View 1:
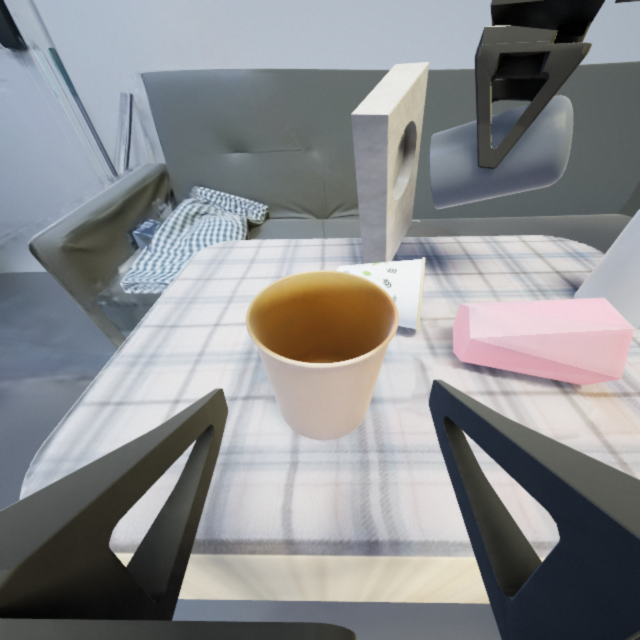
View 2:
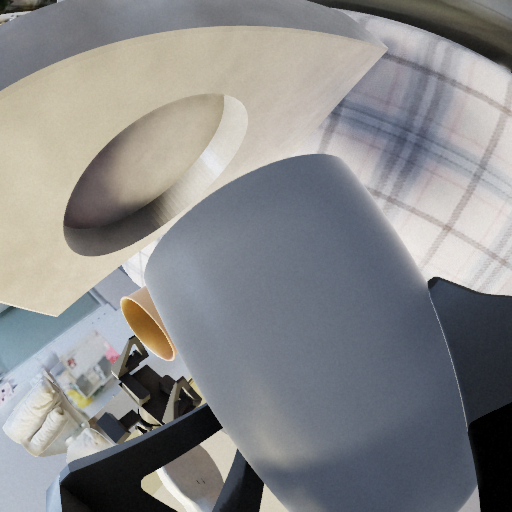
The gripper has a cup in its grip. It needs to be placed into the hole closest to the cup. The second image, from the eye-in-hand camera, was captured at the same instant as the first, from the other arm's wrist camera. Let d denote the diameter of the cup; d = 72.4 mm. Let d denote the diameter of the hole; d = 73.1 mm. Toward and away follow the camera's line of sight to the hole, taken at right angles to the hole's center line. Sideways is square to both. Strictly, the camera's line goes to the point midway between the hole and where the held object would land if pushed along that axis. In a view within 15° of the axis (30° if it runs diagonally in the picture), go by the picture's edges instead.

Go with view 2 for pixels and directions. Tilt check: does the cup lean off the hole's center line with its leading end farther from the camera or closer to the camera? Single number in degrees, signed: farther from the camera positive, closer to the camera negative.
16
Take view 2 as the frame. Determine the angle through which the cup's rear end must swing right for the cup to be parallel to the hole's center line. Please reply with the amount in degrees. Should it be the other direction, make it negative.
10
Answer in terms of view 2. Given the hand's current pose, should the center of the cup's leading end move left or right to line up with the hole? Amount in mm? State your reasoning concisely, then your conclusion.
Leading end at (254, 238), hole at (163, 185)
Gap along the axis ≈ 33.1 mm
Pushed straight in, it lands at (191, 163)
Its miss has a component of 35.0 px right
Scale that way ≈ 3.0 px/mm
Offset = 35.0 / 3.0 = 11.7 mm
Answer: left, 11.7 mm
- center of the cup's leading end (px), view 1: (436, 173)
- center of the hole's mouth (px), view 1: (404, 163)
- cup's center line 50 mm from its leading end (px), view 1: (491, 159)
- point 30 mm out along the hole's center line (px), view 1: (433, 165)
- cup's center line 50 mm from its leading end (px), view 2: (336, 376)
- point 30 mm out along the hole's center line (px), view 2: (220, 254)
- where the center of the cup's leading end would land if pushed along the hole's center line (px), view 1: (405, 170)
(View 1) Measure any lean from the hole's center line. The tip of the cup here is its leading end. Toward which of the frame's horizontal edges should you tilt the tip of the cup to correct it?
Toward the top edge
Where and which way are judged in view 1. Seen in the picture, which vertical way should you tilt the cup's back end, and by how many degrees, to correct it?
Down, 19°
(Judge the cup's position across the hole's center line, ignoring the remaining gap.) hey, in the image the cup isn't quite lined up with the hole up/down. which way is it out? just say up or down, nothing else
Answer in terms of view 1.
down
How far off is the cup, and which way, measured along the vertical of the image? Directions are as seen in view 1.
7.0 mm toward the bottom
